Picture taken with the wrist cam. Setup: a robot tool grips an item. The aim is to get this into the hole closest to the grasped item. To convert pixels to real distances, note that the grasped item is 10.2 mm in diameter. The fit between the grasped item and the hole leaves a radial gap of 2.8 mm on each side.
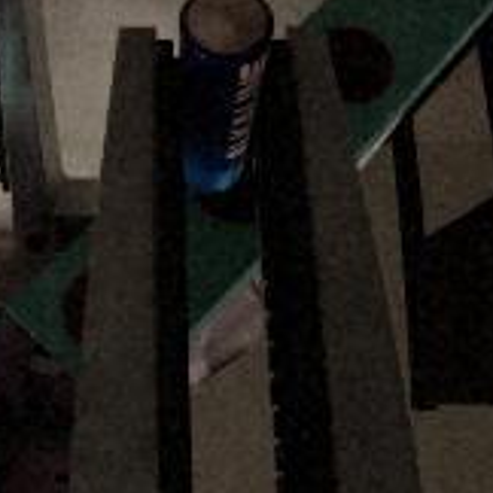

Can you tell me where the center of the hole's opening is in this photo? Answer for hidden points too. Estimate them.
(239, 179)

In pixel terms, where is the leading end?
(211, 163)

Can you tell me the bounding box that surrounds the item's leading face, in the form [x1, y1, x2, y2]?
[179, 133, 243, 193]

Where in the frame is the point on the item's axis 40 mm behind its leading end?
(225, 34)

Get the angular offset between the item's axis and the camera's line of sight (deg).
21 degrees

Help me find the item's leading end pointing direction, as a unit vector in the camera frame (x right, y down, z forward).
[-0.03, 0.33, 0.94]

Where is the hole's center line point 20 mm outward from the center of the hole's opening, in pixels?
(249, 142)

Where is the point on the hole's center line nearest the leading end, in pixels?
(247, 151)

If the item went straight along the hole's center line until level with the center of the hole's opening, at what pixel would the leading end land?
(207, 190)

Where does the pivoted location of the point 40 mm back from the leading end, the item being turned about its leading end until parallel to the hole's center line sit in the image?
(225, 49)

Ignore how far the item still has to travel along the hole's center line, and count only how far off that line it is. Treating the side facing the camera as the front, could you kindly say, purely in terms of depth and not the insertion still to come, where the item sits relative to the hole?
In front of it

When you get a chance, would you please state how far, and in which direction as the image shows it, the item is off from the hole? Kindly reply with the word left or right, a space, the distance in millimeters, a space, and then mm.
left 5 mm

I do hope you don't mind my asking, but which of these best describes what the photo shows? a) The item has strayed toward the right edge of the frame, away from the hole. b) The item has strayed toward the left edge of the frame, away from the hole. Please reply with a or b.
b

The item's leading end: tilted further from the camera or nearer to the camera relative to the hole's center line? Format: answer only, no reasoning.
nearer
